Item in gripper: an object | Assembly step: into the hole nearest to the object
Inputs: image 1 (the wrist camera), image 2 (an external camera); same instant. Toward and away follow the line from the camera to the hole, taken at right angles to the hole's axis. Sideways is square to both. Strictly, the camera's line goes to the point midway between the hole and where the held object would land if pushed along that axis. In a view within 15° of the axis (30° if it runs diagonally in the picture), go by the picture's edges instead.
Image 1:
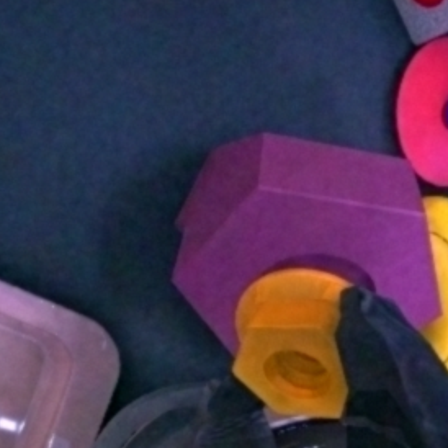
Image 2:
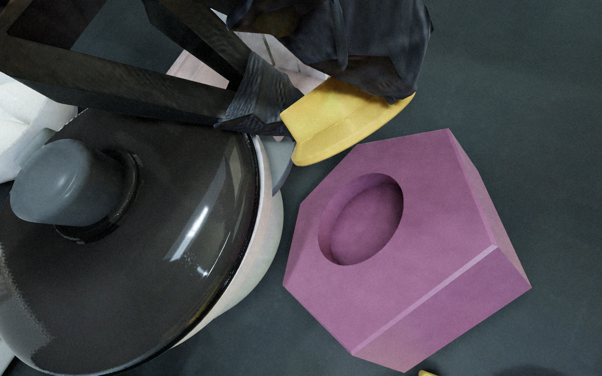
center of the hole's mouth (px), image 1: (314, 300)
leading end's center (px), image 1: (312, 333)
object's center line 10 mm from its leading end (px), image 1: (300, 365)
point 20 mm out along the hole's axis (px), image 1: (315, 356)
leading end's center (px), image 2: (348, 127)
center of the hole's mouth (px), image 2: (354, 215)
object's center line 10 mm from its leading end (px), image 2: (328, 93)
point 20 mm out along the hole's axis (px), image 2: (315, 185)
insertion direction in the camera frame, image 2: [0.73, 0.53, 0.43]
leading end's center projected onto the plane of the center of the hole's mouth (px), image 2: (403, 184)
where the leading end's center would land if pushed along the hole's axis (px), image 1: (310, 249)
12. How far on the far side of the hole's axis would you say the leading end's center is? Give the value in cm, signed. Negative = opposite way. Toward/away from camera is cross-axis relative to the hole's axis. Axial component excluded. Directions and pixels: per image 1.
-1.96
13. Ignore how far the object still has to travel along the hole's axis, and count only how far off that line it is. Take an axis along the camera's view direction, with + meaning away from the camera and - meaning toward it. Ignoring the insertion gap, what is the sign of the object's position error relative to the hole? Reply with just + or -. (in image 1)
-
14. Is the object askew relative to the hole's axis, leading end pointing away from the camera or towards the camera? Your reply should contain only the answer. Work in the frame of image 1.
away
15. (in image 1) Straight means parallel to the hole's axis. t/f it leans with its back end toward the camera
true
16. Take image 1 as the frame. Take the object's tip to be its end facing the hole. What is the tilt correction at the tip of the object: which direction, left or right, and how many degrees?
Left, 15°
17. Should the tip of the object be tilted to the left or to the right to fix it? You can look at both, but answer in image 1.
The tip should be tilted to the left.
